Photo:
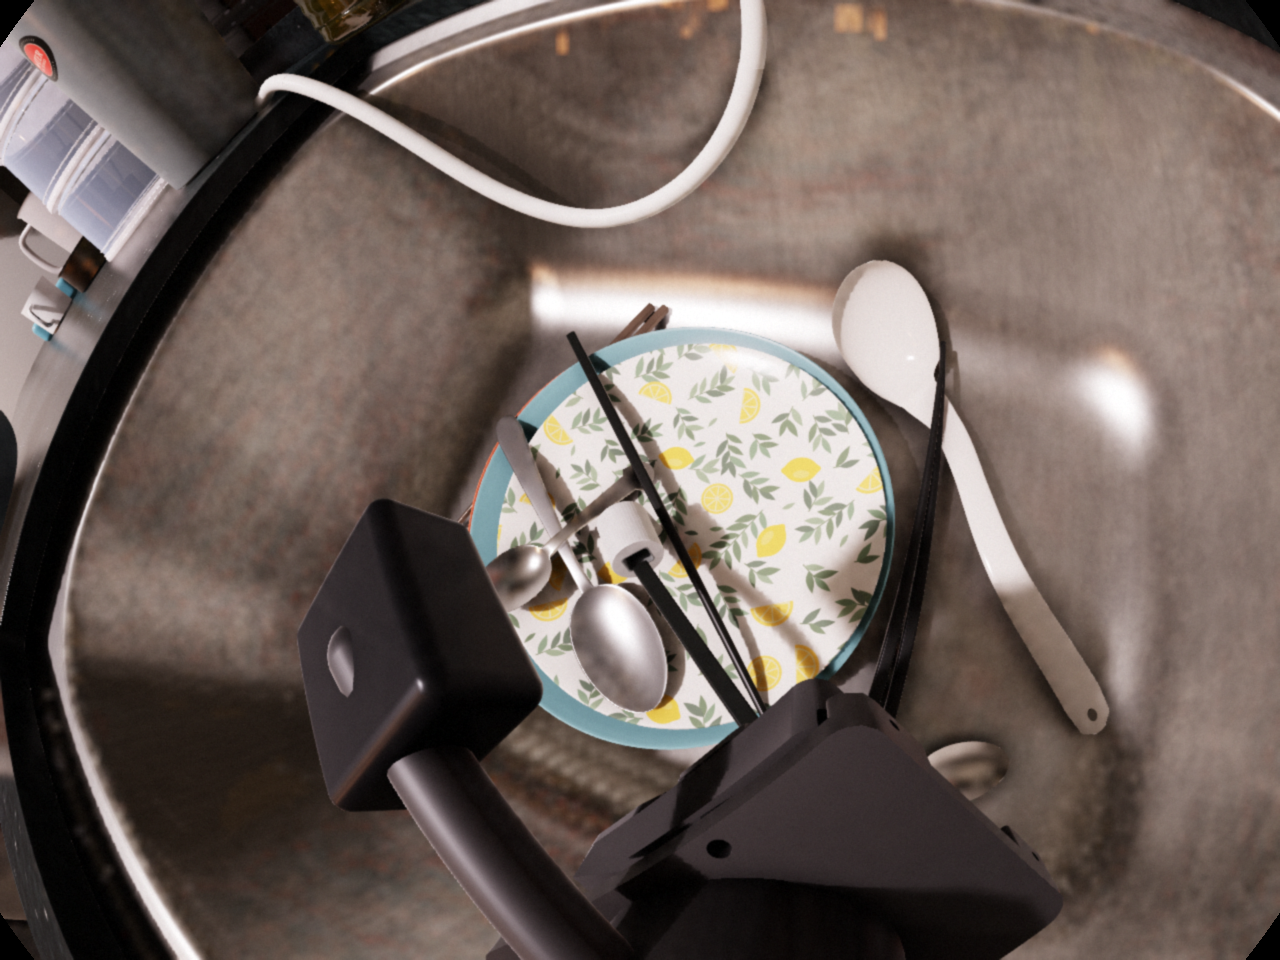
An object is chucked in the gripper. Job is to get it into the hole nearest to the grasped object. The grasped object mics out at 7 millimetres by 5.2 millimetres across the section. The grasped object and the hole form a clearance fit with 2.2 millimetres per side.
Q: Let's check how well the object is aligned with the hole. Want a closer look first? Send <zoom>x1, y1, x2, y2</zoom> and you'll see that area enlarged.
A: <zoom>600, 520, 710, 630</zoom>
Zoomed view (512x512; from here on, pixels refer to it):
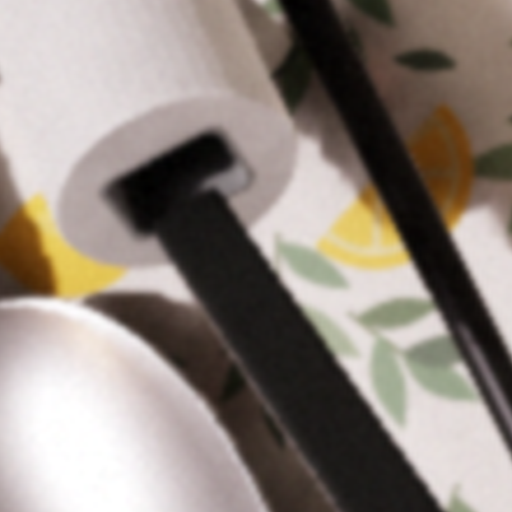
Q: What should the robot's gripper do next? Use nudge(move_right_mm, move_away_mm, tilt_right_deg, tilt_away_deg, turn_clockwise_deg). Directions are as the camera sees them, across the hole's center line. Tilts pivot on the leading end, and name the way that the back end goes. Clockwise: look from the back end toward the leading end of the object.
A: nudge(0.3, -0.7, -9, 1, -7)
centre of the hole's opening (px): (178, 184)
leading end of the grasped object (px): (187, 216)
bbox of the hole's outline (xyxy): [101, 127, 252, 240]
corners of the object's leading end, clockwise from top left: (145, 220), (213, 179), (228, 211), (162, 251)
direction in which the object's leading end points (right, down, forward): [-0.45, -0.55, 0.70]
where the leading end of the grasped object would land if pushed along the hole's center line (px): (176, 190)
